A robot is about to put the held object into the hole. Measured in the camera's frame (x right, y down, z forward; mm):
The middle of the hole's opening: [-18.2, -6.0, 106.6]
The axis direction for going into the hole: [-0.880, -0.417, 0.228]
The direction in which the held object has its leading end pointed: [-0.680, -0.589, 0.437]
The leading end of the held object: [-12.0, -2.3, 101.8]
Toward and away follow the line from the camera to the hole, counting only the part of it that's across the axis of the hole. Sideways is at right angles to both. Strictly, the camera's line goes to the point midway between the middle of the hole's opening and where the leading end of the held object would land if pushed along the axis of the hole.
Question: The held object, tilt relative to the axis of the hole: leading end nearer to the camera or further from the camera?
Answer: Further
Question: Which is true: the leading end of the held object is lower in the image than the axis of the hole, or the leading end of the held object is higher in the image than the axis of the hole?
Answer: Lower
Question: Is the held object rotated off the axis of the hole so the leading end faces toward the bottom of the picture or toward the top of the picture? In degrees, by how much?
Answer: 14° up
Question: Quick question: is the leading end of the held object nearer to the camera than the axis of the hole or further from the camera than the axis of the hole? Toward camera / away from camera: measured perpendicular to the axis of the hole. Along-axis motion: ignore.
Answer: Nearer
